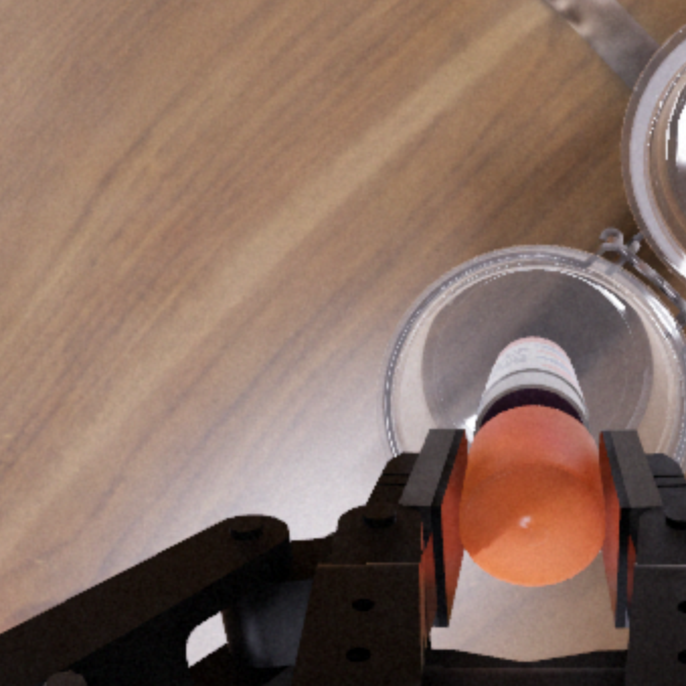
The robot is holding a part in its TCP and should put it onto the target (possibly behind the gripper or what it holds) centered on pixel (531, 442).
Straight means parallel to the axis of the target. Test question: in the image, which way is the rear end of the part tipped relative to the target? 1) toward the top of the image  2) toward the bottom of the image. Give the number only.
2

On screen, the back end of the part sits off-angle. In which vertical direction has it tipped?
Down

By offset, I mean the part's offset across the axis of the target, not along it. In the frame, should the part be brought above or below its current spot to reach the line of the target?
Above

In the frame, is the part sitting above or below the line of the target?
Below

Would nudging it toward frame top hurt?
No
